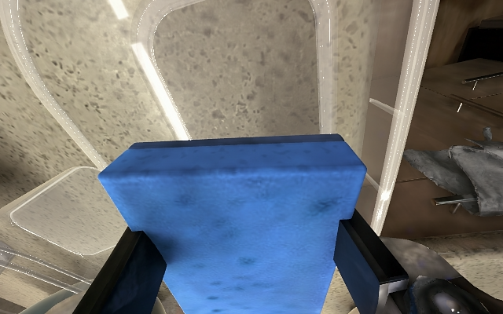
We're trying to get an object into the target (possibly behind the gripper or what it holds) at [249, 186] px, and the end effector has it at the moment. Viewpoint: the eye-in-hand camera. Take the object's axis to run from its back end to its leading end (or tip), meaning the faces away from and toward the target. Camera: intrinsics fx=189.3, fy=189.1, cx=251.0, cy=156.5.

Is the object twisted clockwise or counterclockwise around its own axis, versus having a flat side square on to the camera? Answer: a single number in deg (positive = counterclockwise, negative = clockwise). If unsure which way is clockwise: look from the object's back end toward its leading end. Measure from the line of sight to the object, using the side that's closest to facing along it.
+7
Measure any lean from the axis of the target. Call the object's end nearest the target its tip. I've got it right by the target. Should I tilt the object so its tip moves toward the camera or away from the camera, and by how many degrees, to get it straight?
Tip toward the camera, 3°
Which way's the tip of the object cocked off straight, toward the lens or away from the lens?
Away
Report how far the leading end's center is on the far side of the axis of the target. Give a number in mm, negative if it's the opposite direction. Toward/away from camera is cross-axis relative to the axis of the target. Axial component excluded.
+24.9
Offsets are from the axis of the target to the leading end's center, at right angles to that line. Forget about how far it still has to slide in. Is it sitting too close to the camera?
No
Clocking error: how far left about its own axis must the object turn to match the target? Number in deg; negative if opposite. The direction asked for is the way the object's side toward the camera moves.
+10
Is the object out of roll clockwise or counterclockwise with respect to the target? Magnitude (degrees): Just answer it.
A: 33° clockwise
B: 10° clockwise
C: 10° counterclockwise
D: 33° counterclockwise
B
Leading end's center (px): (245, 235)
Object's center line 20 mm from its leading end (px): (242, 278)
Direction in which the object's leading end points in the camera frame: [0.04, -0.54, 0.84]
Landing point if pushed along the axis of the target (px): (246, 219)
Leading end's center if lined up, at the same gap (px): (248, 201)
